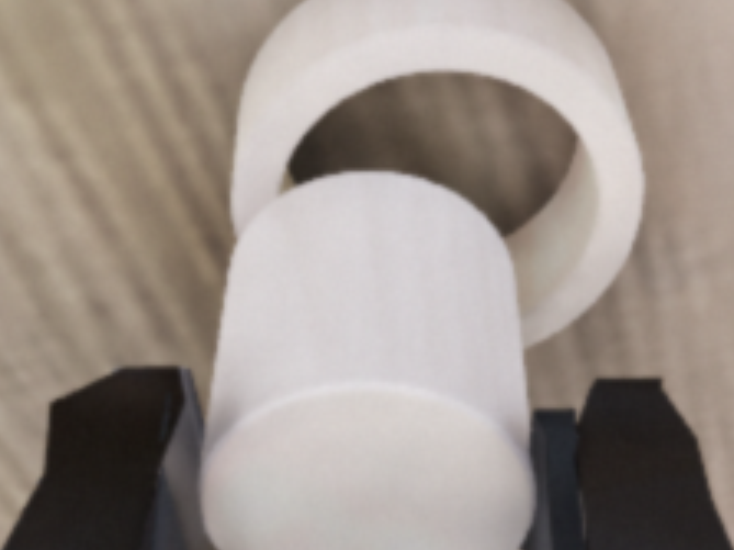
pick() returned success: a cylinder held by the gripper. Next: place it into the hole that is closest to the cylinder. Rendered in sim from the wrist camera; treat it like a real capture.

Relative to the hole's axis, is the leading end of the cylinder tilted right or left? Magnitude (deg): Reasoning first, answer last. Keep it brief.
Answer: Leading end at (372,289)
30 mm back along its center line: (367,510)
If it were straight, that would be at (380,509)
The difference has a component of 12.7 px left
At about 11.78 px/mm, that's 12.7 / 11.78 = 1.1 mm
Its back end leans asin(1.1 / 30) = 2° that way, so its leading end points right
So: Right, 2°
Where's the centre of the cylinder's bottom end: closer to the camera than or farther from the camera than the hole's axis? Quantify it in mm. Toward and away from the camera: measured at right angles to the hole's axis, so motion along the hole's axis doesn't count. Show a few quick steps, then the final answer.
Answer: Leading end at (372,289), hole at (439,216)
Gap along the axis ≈ 2.1 mm
Pushed straight in, it lands at (371,276)
Its miss has a component of 55.7 px farther from the camera
Scale that way ≈ 8.0 px/mm
Offset = 55.7 / 8.0 = 7.0 mm
So: Farther, 7.0 mm
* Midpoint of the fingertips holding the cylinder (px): (368,423)
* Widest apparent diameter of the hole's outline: 322 px
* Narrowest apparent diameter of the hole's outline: 264 px
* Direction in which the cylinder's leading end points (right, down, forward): [-0.03, -0.67, 0.74]
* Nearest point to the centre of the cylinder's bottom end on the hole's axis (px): (440,229)
